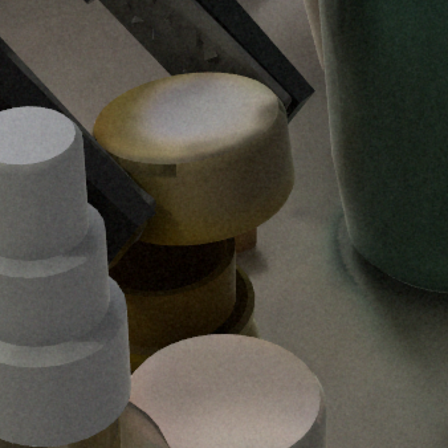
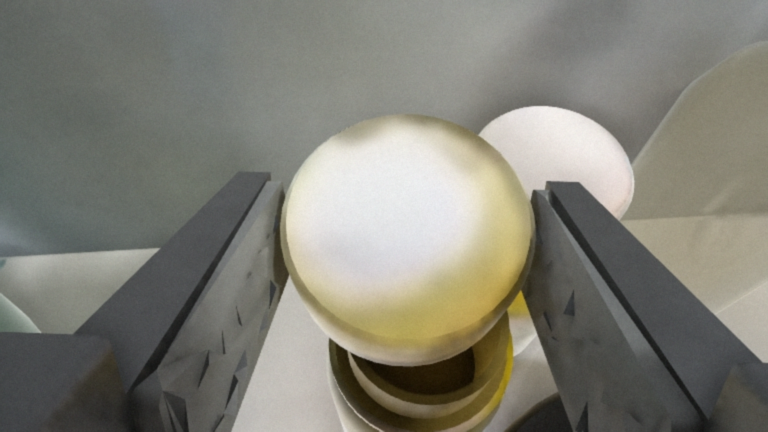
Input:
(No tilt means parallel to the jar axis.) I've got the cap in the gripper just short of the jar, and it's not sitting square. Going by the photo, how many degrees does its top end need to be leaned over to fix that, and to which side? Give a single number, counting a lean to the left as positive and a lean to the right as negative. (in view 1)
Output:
-6°
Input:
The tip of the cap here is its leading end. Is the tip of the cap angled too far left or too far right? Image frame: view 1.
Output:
Too far right
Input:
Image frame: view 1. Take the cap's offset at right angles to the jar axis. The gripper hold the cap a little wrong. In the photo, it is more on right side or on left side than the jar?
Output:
Right side
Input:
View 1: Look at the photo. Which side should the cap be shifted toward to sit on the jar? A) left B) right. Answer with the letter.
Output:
A
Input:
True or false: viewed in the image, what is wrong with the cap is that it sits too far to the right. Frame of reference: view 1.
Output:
True
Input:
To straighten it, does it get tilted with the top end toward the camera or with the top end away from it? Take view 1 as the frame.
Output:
Top toward
